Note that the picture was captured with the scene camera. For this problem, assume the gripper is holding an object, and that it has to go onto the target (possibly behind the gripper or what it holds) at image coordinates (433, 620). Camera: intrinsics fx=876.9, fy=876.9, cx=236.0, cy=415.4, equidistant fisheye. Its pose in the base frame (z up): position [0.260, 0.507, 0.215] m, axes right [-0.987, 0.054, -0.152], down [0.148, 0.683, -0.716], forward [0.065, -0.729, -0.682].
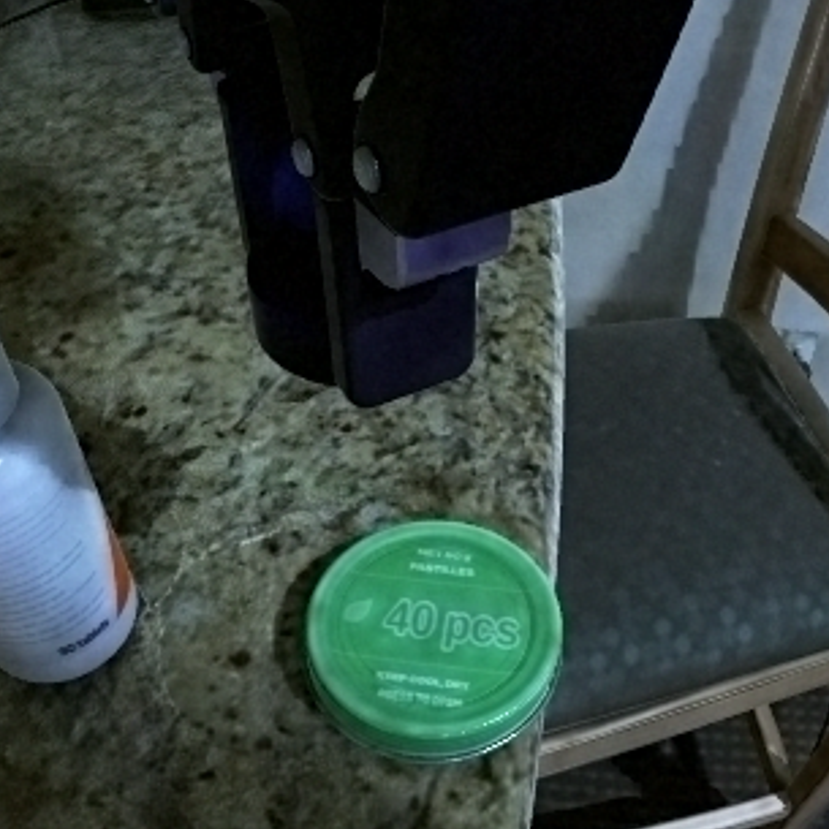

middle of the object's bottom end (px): (365,315)
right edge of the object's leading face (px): (476,312)
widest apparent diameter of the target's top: 259 px
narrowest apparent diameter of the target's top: 218 px
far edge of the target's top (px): (431,518)
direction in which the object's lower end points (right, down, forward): [0.15, 0.72, 0.68]
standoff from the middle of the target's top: 102.9 mm
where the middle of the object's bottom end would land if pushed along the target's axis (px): (383,626)
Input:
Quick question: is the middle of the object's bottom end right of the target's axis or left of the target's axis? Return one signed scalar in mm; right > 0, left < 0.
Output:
-13.4
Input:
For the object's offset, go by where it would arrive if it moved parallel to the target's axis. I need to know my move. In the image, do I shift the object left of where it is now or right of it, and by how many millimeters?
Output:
Right of it, 13.4 mm
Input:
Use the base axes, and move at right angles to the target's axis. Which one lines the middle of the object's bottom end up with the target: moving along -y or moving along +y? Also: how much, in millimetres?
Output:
+y, 0.8 mm
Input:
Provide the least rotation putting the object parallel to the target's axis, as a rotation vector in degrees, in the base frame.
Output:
[0, 0, 0]
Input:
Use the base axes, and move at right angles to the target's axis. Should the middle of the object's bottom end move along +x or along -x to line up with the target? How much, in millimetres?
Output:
-x, 13.5 mm
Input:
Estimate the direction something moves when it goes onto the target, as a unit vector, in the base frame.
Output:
[0.00, 0.00, -1.00]
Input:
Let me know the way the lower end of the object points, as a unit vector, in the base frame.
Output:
[0.01, 0.00, -1.00]
